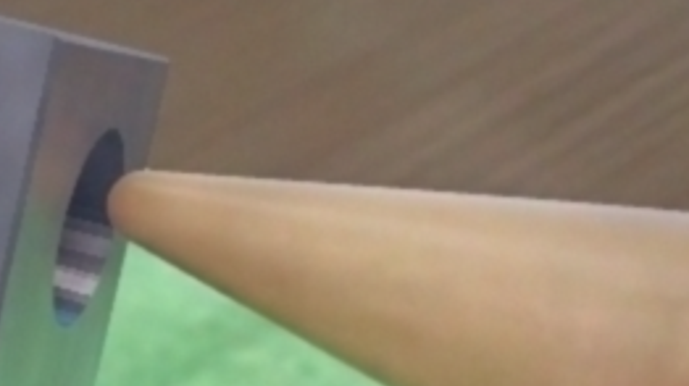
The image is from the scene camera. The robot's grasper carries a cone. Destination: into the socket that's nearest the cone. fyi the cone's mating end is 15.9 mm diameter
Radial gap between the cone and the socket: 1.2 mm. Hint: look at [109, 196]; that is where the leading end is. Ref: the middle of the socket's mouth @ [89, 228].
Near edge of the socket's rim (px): [63, 222]
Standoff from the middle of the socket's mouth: 1.4 mm
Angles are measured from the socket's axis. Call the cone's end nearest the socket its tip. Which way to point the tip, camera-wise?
Away from the camera.
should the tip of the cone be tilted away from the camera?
yes
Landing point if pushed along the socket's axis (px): [94, 192]
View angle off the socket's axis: 76 degrees
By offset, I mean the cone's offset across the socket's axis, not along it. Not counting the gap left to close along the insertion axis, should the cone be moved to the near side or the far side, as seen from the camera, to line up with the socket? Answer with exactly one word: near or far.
far
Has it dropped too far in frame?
No
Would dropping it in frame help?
Yes
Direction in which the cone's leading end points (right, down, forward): [-0.95, -0.30, 0.07]
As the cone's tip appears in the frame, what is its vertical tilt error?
Tip tilted up
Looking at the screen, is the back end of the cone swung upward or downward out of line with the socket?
downward
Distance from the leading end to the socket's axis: 3.5 mm
